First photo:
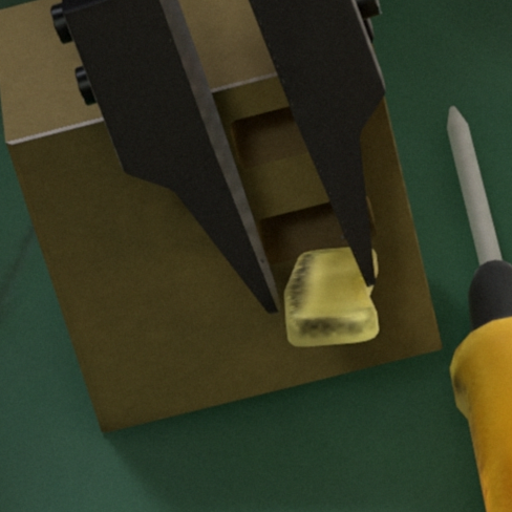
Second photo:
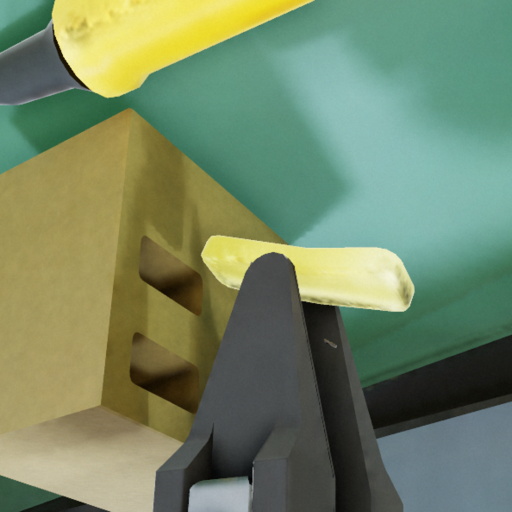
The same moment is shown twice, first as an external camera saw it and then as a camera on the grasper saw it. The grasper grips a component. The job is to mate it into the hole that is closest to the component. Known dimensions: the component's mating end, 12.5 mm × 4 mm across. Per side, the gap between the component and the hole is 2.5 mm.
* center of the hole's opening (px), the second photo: (172, 276)
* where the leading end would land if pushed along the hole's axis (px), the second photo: (165, 279)
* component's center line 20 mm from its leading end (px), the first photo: (330, 299)
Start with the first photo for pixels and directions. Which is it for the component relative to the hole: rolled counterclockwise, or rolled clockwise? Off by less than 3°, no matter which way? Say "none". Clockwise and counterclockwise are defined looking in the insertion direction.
clockwise
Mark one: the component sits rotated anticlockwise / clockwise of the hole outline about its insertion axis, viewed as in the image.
clockwise
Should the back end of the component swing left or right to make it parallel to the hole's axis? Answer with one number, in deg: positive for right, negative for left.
6.9
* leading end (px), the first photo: (337, 259)
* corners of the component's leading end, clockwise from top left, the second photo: (203, 234), (231, 268), (222, 287), (193, 254)
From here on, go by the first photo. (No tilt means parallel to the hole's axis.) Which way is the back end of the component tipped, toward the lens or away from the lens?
Toward the lens
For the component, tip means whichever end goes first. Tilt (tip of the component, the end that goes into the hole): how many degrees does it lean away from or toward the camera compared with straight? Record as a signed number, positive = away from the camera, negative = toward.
22.5°
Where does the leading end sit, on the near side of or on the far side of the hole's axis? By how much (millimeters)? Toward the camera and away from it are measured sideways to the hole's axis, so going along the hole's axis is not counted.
1.5 mm to the near side
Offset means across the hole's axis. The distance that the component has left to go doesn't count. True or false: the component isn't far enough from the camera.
True
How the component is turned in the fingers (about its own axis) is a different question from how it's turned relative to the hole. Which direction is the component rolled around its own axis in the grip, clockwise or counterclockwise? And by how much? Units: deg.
10.8° clockwise
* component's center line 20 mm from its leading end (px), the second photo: (316, 274)
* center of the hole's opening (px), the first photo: (316, 229)
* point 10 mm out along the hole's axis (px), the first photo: (326, 268)
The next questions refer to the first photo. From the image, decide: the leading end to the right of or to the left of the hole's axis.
right
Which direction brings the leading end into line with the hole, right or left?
left
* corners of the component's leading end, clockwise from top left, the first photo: (300, 250), (371, 243), (374, 269), (304, 276)
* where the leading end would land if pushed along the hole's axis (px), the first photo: (326, 218)
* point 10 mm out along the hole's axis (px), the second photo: (217, 259)
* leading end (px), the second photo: (213, 261)
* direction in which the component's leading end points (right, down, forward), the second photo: [-0.83, -0.11, 0.54]
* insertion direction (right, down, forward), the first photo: [-0.07, -0.59, 0.80]
